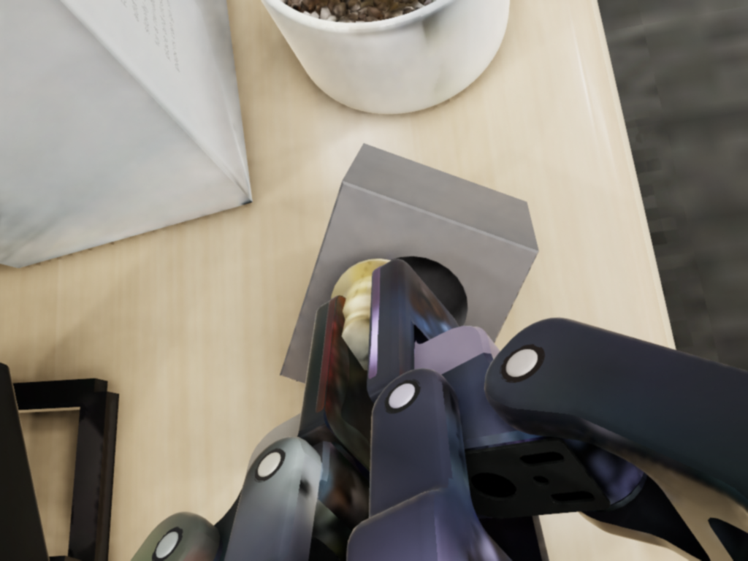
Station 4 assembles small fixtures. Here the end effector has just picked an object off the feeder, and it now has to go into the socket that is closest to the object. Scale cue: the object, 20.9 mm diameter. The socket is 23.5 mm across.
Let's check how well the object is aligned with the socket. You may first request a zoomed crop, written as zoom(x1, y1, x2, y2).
zoom(200, 90, 520, 410)
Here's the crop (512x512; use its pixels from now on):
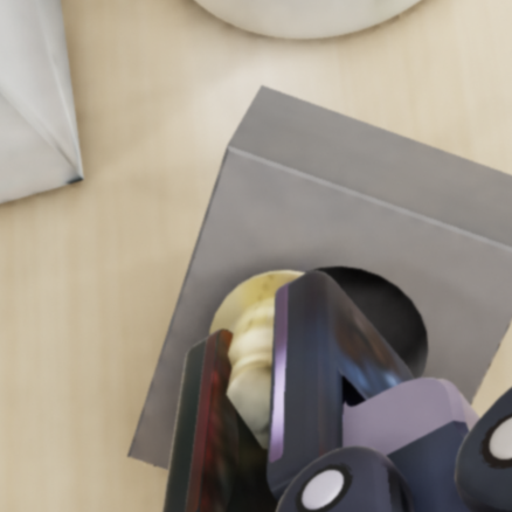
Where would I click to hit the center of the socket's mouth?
x=340, y=346
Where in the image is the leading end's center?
x=287, y=346
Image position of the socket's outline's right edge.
x=426, y=364
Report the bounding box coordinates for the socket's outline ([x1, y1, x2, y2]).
[254, 266, 428, 421]
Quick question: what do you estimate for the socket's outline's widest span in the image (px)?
175 px
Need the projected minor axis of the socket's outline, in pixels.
154 px
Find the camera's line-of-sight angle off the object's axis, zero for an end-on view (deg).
20 deg
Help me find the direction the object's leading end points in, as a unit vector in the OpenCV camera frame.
[0.17, -0.27, 0.95]
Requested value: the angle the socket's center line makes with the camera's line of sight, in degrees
27 deg
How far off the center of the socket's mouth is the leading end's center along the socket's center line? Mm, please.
3.3 mm
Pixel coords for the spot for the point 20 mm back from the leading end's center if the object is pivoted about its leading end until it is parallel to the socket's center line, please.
x=268, y=424
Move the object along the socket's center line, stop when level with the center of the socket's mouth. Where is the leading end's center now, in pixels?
x=290, y=335
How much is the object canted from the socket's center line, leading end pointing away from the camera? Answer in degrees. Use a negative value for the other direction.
8
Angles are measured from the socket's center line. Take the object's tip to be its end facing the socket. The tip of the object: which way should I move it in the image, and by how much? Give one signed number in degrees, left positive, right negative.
4°
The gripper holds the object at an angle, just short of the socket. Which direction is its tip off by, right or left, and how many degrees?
Right, 4 degrees
